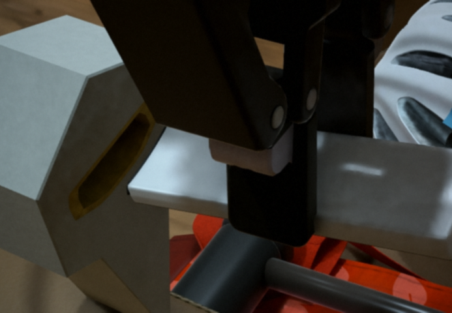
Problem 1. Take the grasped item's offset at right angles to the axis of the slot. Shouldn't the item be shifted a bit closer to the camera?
No

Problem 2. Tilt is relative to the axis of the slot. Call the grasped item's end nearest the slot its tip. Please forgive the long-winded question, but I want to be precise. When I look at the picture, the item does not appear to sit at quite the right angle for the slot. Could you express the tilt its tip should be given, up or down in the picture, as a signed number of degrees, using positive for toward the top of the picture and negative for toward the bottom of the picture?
+10°

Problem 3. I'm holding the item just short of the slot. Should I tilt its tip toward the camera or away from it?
Toward the camera.

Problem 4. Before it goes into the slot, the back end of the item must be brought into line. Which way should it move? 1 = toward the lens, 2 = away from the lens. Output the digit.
2

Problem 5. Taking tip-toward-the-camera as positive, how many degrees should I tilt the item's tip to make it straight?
4 degrees

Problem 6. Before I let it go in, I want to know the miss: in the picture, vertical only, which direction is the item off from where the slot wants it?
Up

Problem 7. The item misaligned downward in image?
No
